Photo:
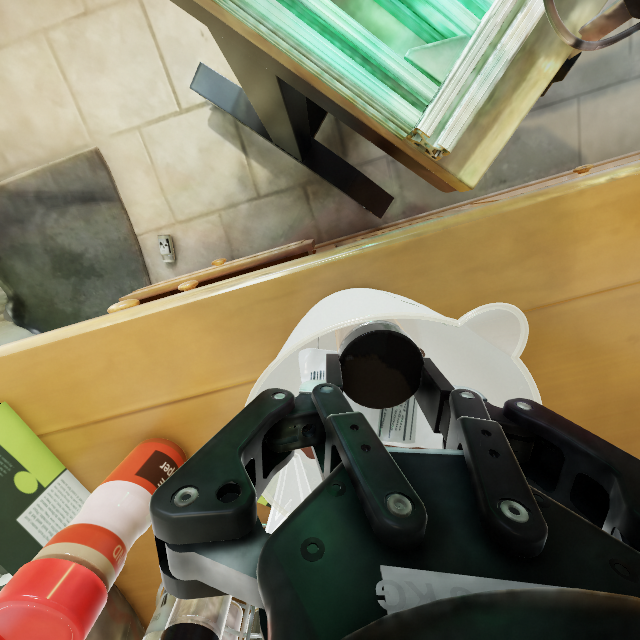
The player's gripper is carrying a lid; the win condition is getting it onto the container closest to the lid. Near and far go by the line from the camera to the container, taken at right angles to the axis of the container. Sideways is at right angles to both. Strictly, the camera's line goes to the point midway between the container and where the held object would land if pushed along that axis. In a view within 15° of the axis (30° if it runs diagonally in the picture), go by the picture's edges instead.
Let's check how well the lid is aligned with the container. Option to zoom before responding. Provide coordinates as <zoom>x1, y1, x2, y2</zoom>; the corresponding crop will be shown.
<zoom>300, 290, 440, 430</zoom>
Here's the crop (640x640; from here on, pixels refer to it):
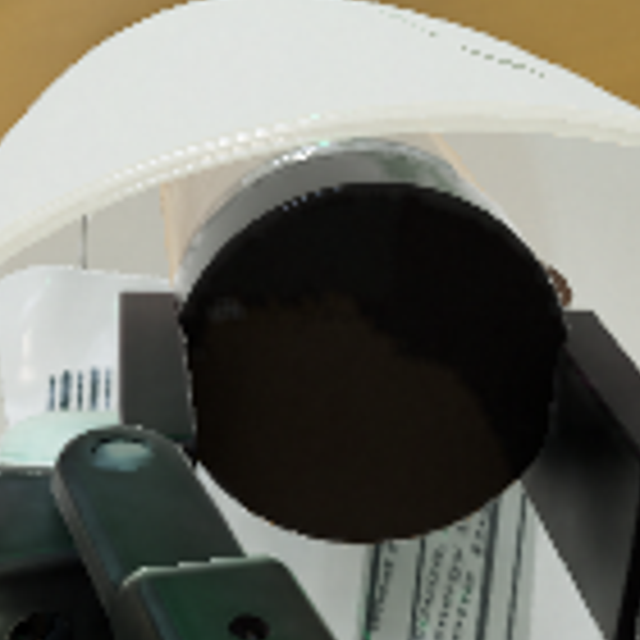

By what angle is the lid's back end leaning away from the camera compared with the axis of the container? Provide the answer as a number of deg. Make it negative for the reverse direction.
-1
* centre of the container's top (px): (349, 308)
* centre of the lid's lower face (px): (352, 327)
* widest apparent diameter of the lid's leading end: 376 px
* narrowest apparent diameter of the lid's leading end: 339 px
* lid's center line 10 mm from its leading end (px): (366, 364)
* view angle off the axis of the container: 26°
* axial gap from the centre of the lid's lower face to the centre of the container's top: 4 mm
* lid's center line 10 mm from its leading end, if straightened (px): (367, 365)
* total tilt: 1°
